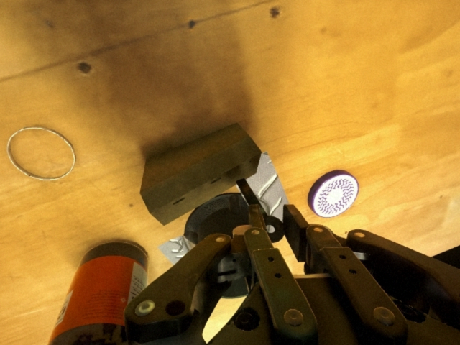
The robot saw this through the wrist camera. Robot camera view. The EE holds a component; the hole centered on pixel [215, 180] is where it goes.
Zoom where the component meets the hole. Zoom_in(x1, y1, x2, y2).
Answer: zoom_in(200, 140, 300, 240)
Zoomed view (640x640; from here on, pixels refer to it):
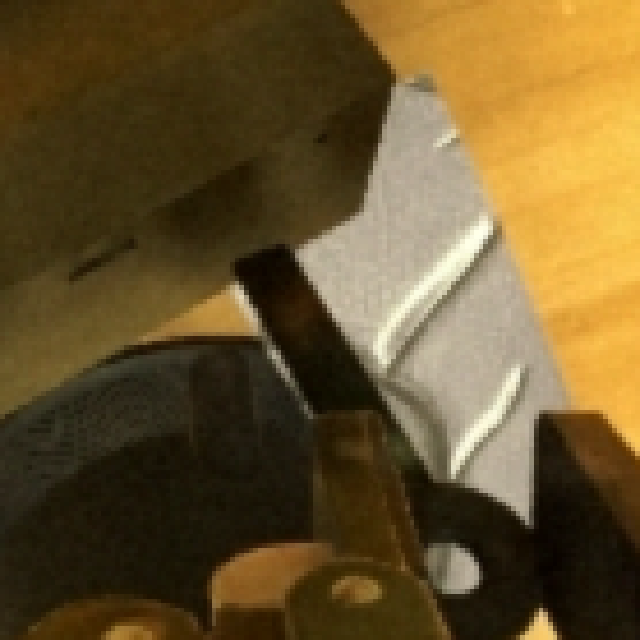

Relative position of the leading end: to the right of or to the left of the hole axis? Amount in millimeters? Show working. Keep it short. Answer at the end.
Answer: Leading end at (257, 252), hole at (102, 259)
Gap along the axis ≈ 7.8 mm
Pushed straight in, it lands at (225, 204)
Its miss has a component of 132.2 px right
Scale that way ≈ 7.87 px/mm
Offset = 132.2 / 7.87 = 16.8 mm
So: right, 16.8 mm

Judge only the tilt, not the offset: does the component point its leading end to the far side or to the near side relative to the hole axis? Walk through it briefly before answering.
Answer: If it were straight, the component would be seen about 72° from end-on
It's seen about 60° from end-on
Its tail end leans 72 - 60 = 12° to the near side, so its leading end points to the far side
So: far side

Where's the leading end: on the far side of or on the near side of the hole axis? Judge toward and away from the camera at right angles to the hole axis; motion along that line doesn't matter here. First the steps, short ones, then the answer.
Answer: Leading end at (257, 252), hole at (102, 259)
Gap along the axis ≈ 7.8 mm
Pushed straight in, it lands at (225, 204)
Its miss has a component of 21.6 px to the far side
Scale that way ≈ 2.75 px/mm
Offset = 21.6 / 2.75 = 7.9 mm
So: far side

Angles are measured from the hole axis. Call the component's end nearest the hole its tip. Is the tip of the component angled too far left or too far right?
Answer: Too far right

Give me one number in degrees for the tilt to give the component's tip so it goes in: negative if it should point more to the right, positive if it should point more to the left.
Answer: +3°
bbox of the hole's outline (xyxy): [67, 237, 138, 283]
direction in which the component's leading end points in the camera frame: [-0.43, -0.72, 0.54]
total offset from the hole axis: 18.5 mm
